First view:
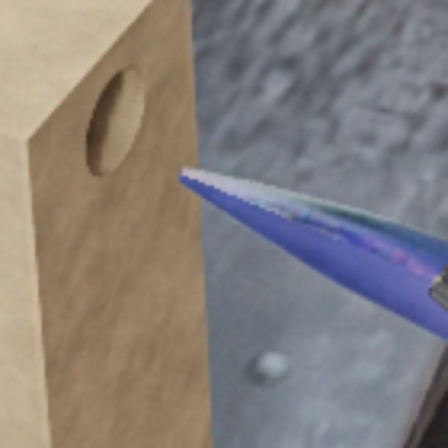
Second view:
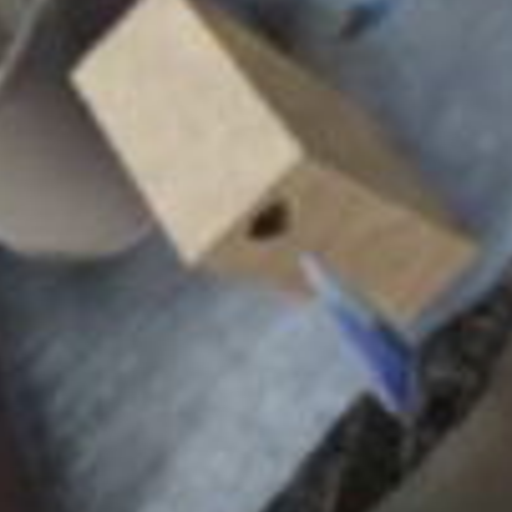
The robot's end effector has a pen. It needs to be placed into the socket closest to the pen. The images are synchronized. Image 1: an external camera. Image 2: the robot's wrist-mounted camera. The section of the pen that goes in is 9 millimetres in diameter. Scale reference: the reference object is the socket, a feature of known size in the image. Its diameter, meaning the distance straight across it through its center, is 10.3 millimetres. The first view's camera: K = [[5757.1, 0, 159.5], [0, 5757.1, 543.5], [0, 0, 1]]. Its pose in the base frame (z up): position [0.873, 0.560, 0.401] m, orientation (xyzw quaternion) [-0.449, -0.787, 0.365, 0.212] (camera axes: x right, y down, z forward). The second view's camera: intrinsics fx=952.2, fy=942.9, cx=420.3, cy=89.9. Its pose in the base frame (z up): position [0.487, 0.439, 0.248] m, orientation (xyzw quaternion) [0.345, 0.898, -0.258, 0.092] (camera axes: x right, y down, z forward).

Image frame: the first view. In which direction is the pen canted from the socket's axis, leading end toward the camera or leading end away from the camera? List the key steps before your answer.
Leading end at (181, 174)
20 mm back along its center line: (383, 261)
If it were straight, that would be at (381, 244)
The difference has a component of 9.6 px away from the camera
At about 4.23 px/mm, that's 9.6 / 4.23 = 2.3 mm
Its back end leans asin(2.3 / 20) = 7° that way, so its leading end points toward the camera
Answer: toward
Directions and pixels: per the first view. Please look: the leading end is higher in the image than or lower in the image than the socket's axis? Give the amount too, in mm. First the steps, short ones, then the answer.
Leading end at (181, 174), socket at (115, 121)
Gap along the axis ≈ 6.9 mm
Pushed straight in, it lands at (113, 150)
Its miss has a component of 27.9 px down in the image
Scale that way ≈ 11.37 px/mm
Offset = 27.9 / 11.37 = 2.5 mm
Answer: 2.5 mm lower
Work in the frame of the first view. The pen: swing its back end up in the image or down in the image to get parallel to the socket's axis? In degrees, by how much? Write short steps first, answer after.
Leading end at (181, 174)
20 mm back along its center line: (383, 261)
If it were straight, that would be at (381, 244)
The difference has a component of 15.1 px down in the image
At about 11.55 px/mm, that's 15.1 / 11.55 = 1.3 mm
Its back end leans asin(1.3 / 20) = 4° that way, so its leading end points up in the image
Answer: 4° up
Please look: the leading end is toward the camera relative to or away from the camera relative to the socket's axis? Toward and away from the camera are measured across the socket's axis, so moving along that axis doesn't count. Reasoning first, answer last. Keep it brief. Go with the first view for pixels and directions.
The first view: leading end at (181, 174), socket at (115, 121)
The second view: leading end at (300, 252), socket at (274, 219)
Let g be the gap along the axis, d the offset away from the first view's camera, and s the offset downward in the first view
s ≈ 2.5 mm
In the first view it looks 7.0 mm out along the axis: 0.91 g + 0.41 d = 7.0
In the second view it looks 0.4 mm across the axis (right is positive): 0.89 d - 0.46 s = 0.4
Solving: g = 6.9 mm, d = 1.7 mm
Answer: away
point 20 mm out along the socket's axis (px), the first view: (313, 191)
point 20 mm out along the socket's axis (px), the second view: (333, 302)
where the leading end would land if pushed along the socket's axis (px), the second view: (281, 225)
